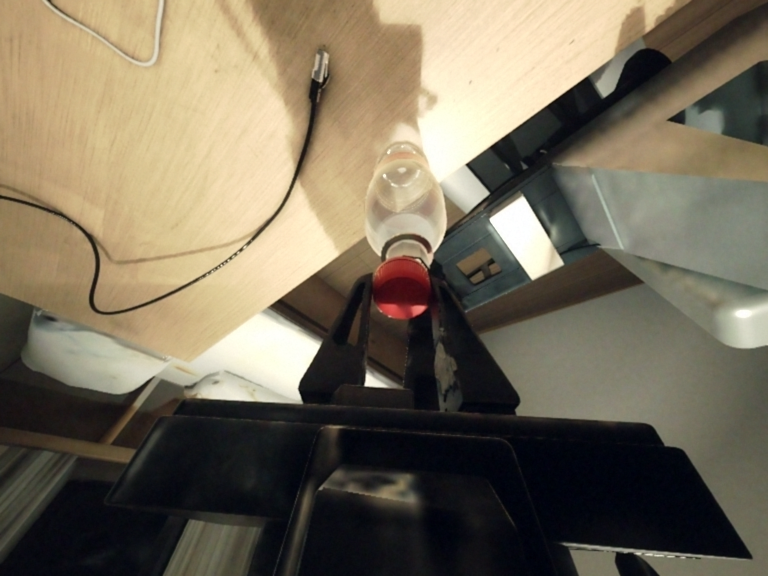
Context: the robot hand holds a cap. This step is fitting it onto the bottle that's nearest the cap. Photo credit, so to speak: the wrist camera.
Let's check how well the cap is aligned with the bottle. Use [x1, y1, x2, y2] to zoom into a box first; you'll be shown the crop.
[350, 240, 450, 340]
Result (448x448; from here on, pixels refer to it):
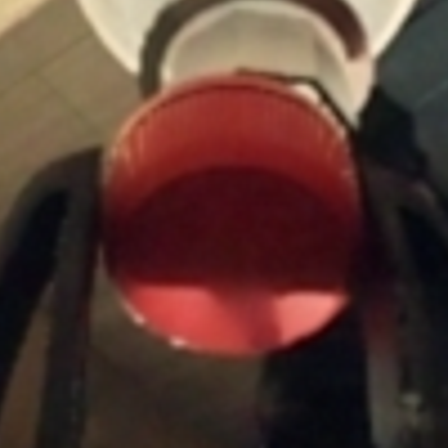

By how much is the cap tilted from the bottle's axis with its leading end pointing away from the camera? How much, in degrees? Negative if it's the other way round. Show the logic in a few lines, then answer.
If it were straight, the cap would be seen about 42° from end-on
It's seen about 32° from end-on
Its rear end leans 42 - 32 = 10° toward the camera, so its leading end points away from the camera
So: 10

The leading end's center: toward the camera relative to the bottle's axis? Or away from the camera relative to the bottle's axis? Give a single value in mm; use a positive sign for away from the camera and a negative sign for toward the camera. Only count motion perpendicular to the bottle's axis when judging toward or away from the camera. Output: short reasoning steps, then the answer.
Leading end at (229, 183), bottle at (257, 146)
Gap along the axis ≈ 6.6 mm
Pushed straight on, it lands at (229, 150)
Its miss has a component of 2.1 px away from the camera
Scale that way ≈ 5.88 px/mm
Offset = 2.1 / 5.88 = 0.4 mm
So: 0.4
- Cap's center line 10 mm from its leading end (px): (231, 228)
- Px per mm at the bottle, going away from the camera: 5.9
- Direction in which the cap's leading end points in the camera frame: [0.05, -0.56, 0.83]
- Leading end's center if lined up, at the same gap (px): (259, 180)
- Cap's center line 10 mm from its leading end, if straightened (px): (231, 239)
